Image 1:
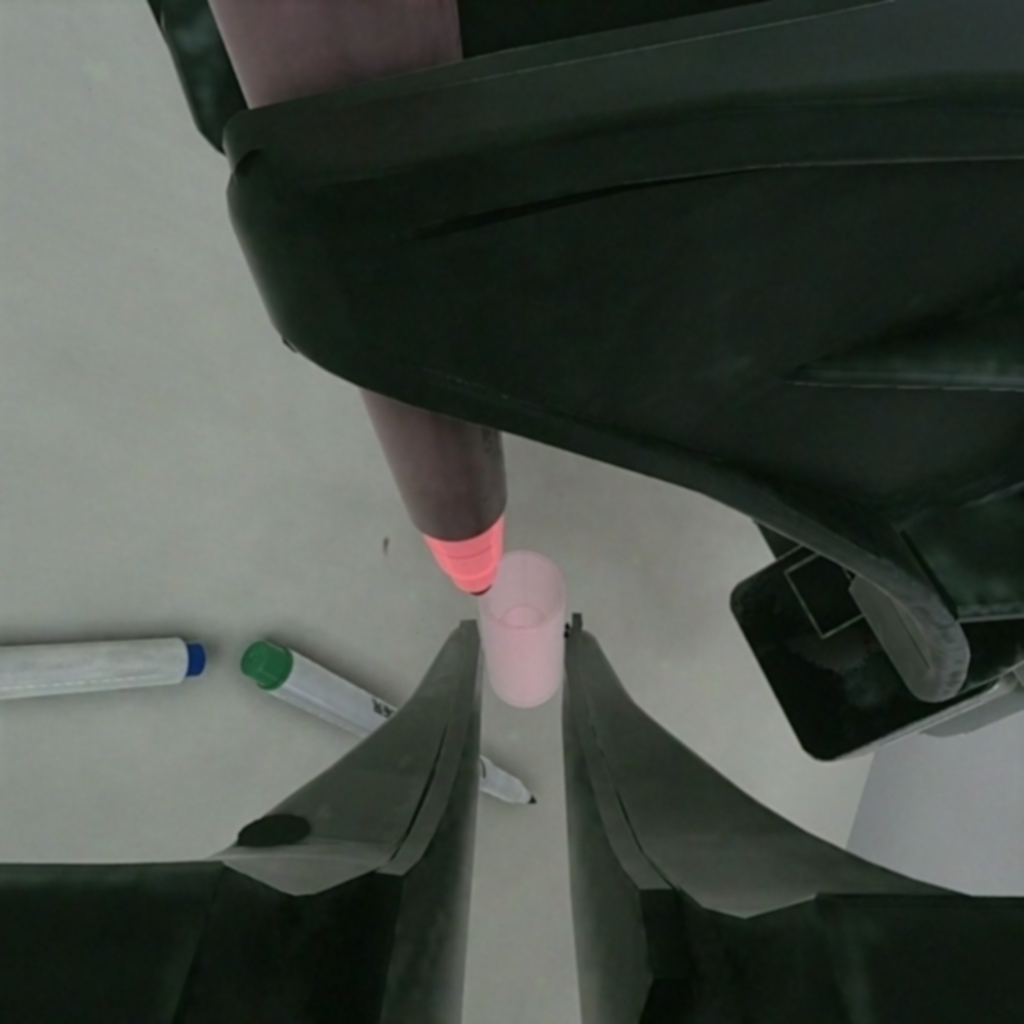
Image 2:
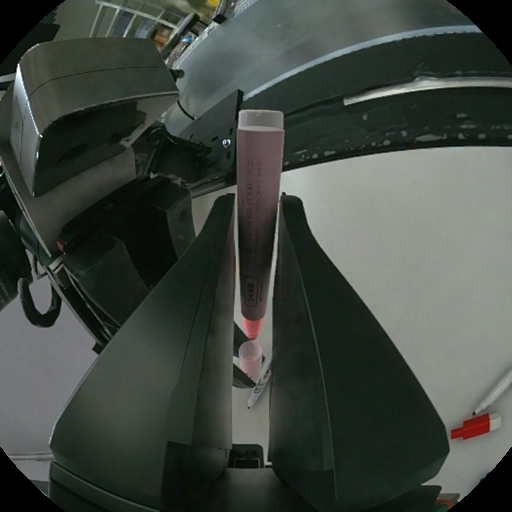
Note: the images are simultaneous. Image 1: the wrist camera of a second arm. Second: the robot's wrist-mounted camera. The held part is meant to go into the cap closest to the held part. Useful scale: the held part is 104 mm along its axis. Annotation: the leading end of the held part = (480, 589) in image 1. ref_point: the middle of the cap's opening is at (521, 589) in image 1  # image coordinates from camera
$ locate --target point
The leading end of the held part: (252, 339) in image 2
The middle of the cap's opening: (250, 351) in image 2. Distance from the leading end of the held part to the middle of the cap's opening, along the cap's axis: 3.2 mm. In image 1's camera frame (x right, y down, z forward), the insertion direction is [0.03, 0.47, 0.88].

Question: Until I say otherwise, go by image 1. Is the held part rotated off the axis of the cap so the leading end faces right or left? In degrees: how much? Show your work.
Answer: Leading end at (480, 589)
50 mm back along its center line: (426, 357)
If it were straight, that would be at (441, 356)
The difference has a component of 15.6 px left
At about 12.22 px/mm, that's 15.6 / 12.22 = 1.3 mm
Its rear end leans asin(1.3 / 50) = 1° that way, so its leading end points right
So: 1 degree right

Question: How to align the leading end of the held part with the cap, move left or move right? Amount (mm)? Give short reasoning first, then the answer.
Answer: Leading end at (480, 589), cap at (521, 589)
Gap along the axis ≈ 3.2 mm
Pushed straight in, it lands at (482, 597)
Its miss has a component of 39.8 px left
Scale that way ≈ 7.07 px/mm
Offset = 39.8 / 7.07 = 5.6 mm
So: 5.6 mm right

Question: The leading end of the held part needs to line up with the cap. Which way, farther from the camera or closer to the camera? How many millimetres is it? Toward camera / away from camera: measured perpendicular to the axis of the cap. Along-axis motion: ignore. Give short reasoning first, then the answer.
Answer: Image 1: leading end at (480, 589), cap at (521, 589)
Image 2: leading end at (252, 339), cap at (250, 351)
Let g be the gap along the axis, d the offset away from image 1's camera, and s the offset to the right in image 1
s ≈ -5.6 mm
In image 1 it looks 0.4 mm out along the axis: 0.38 g + 0.92 d + 0.06 s = 0.4
In image 2 it looks 6.4 mm out along the axis: 0.41 g - 0.2 d - 0.89 s = 6.4
Solving: g = 3.2 mm, d = -0.5 mm
So: 0.5 mm farther

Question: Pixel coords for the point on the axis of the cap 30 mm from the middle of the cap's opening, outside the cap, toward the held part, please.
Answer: (516, 484)

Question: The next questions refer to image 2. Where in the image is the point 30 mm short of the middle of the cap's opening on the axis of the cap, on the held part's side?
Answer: (250, 322)

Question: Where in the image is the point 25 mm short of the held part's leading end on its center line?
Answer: (253, 313)

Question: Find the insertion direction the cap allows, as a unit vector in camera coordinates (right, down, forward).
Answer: [-0.02, 0.76, 0.65]

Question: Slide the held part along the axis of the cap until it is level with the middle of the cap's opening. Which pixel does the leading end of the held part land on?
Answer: (252, 342)

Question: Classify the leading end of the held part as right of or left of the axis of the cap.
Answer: right

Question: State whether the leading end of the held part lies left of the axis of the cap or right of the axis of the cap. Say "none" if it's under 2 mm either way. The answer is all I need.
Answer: none

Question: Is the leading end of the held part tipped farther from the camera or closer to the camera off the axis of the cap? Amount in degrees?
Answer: 1 degree closer

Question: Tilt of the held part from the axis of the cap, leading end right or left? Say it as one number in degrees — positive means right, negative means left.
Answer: 0

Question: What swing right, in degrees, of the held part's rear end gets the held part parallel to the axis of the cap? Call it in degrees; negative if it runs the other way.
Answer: 0
